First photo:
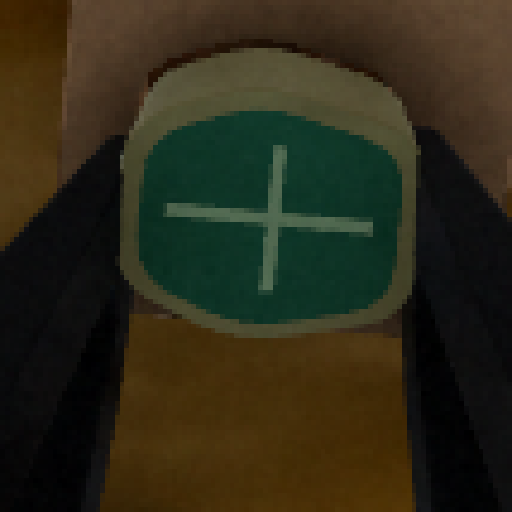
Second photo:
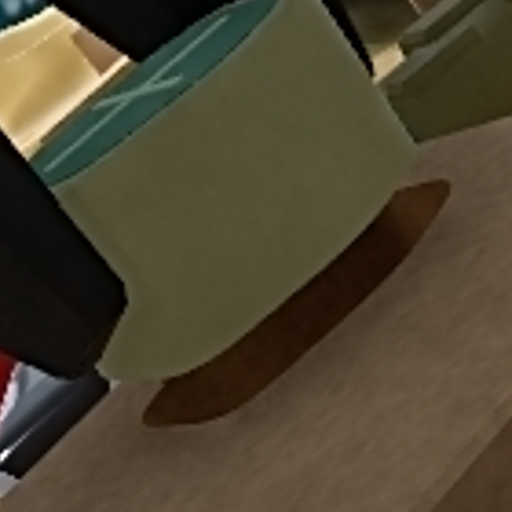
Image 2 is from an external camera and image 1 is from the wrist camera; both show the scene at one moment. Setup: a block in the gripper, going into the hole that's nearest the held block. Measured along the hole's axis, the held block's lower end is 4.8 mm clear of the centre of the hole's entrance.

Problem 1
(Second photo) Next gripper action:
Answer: Tilt the block's rear end 3 degrees away from the camera, pivoting on its leading end. Shift the block 0.9 mm away from the camera. Then slide it straight in.

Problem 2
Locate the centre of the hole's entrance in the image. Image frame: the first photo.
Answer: (265, 146)

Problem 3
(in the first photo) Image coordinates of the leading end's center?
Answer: (270, 158)

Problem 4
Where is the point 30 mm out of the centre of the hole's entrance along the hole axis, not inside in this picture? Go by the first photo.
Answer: (262, 284)

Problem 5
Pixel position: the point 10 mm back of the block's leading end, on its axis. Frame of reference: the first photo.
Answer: (269, 193)

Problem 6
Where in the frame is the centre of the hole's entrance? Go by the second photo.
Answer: (298, 300)

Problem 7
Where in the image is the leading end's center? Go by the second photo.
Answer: (262, 258)

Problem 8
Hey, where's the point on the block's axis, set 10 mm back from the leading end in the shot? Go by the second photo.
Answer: (188, 157)

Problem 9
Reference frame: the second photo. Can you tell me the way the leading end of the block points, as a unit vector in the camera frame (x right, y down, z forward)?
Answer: [0.51, 0.73, 0.45]

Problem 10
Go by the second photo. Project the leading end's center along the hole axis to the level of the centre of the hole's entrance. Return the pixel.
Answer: (298, 303)

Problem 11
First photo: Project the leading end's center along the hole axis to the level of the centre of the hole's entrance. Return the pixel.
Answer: (270, 141)
